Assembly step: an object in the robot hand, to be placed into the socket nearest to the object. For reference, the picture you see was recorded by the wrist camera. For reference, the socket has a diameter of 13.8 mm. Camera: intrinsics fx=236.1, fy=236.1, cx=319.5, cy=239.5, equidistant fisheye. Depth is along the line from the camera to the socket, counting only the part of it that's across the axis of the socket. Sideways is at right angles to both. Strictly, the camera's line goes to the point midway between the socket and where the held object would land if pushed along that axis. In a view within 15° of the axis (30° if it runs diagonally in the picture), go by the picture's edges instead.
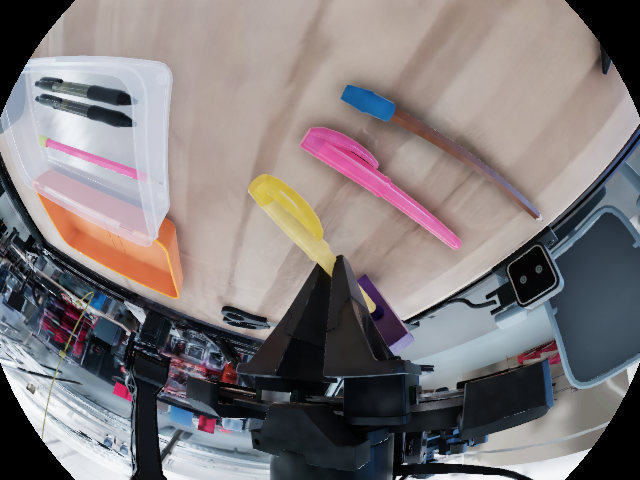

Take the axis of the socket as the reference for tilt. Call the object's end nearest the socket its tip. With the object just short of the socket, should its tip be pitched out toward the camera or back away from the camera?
Out toward the camera
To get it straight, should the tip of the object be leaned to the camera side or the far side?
Lean it 5° to the camera side.
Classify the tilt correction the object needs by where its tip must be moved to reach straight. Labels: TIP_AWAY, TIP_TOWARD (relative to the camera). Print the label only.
TIP_TOWARD
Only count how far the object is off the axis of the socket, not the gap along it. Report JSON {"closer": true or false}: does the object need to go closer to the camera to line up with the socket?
{"closer": true}
